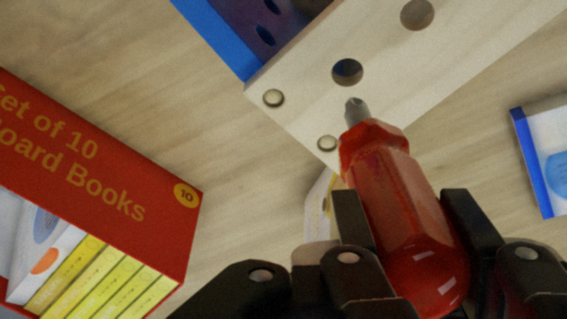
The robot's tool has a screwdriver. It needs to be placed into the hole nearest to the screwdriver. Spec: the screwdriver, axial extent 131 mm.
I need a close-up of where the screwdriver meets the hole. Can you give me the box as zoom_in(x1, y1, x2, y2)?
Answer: zoom_in(300, 40, 430, 170)
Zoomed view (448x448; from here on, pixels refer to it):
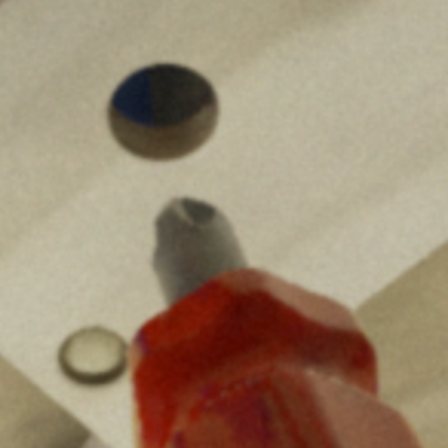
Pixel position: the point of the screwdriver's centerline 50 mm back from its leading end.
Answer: [240, 372]
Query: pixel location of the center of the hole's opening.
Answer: [163, 113]
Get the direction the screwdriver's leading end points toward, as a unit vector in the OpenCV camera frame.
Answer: [-0.02, -0.41, 0.91]
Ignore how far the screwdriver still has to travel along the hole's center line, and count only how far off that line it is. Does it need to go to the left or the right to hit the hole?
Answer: left
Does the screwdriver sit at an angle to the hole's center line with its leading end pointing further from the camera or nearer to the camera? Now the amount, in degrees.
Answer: Further, 11.8 degrees
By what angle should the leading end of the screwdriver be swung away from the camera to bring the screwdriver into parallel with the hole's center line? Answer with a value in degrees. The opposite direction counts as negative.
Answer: -11.8
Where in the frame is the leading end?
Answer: [179, 211]
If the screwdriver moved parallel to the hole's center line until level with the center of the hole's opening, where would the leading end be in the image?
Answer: [167, 98]
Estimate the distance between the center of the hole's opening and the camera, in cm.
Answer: 28.9 cm
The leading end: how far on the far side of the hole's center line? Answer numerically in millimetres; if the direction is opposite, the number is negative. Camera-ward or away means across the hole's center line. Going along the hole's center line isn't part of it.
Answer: -2
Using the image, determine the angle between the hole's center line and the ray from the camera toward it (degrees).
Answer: 29.0 degrees
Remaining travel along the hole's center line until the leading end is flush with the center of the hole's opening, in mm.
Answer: 29 mm
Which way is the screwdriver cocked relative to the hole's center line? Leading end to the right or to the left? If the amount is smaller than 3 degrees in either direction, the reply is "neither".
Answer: Left
